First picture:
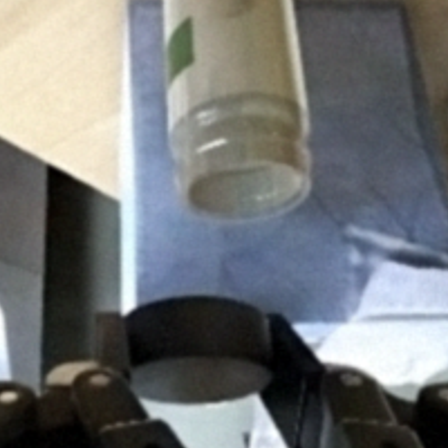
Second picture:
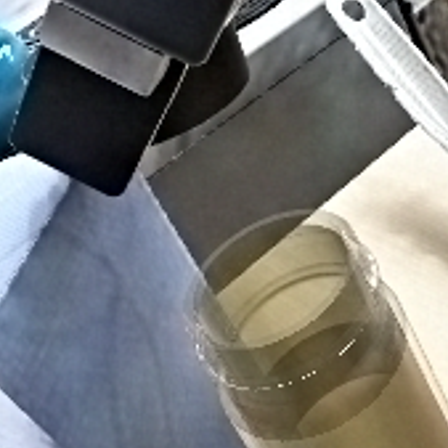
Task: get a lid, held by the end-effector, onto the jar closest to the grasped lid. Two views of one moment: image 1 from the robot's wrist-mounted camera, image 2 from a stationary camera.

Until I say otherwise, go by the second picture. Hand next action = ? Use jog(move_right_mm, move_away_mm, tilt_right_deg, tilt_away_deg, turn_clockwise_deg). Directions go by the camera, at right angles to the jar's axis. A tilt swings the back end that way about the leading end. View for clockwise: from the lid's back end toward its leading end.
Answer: jog(3.7, -18.4, -8, 3, 0)
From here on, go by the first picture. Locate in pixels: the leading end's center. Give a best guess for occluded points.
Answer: x=191, y=328
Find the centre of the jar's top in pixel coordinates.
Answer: x=243, y=195
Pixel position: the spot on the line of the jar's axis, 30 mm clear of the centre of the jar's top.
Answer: x=253, y=297
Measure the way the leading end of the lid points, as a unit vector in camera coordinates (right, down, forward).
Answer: [0.01, -0.87, 0.49]
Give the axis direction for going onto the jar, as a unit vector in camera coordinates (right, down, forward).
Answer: [-0.01, -0.93, 0.36]
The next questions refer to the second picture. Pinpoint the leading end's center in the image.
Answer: x=150, y=101
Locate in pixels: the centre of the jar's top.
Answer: x=268, y=272
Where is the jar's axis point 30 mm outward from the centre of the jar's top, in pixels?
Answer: x=198, y=145
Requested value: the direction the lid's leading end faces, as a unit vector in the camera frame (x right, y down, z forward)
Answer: [0.29, 0.90, 0.33]
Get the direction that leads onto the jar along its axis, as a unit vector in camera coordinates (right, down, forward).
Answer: [0.43, 0.85, 0.31]
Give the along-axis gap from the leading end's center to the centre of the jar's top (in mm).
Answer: 35.3 mm
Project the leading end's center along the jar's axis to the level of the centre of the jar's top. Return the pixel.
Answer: x=227, y=237
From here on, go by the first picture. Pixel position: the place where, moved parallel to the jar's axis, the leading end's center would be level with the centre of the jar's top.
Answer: x=185, y=213
